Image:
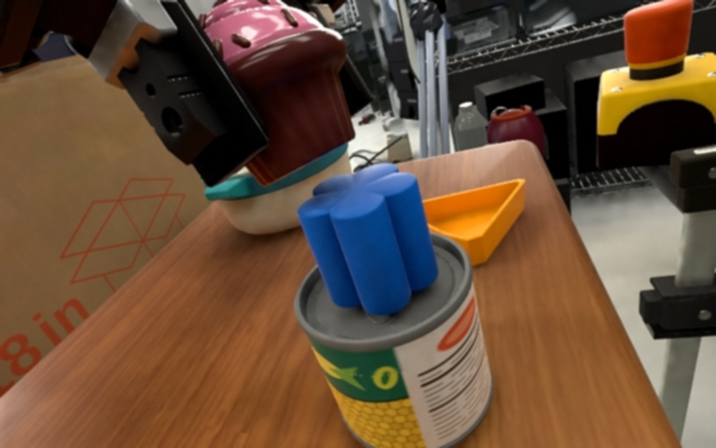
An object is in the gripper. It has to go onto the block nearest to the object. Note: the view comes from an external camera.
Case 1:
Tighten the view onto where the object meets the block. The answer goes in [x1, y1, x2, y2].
[100, 0, 510, 410]
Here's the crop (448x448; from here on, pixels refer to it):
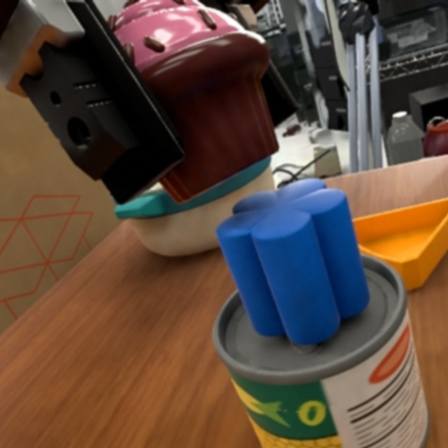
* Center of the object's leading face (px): (229, 177)
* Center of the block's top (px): (279, 206)
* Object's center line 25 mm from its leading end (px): (185, 96)
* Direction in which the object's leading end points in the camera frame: [0.47, 0.87, 0.17]
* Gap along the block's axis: 11.0 mm
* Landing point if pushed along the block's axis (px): (242, 212)
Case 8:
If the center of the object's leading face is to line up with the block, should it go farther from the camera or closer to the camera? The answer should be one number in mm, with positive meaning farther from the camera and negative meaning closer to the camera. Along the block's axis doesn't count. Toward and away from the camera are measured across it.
-5.1
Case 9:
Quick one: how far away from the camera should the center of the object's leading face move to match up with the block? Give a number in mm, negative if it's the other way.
-5.1
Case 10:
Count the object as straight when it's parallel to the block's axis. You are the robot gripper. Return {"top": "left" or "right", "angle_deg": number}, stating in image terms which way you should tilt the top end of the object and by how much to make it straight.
{"top": "right", "angle_deg": 9}
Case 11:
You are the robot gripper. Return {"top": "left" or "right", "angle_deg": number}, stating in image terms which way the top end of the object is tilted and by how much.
{"top": "left", "angle_deg": 9}
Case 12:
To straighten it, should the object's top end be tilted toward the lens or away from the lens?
Toward the lens, 16 degrees.
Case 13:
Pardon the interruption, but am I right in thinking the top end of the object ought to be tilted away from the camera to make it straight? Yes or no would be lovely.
No
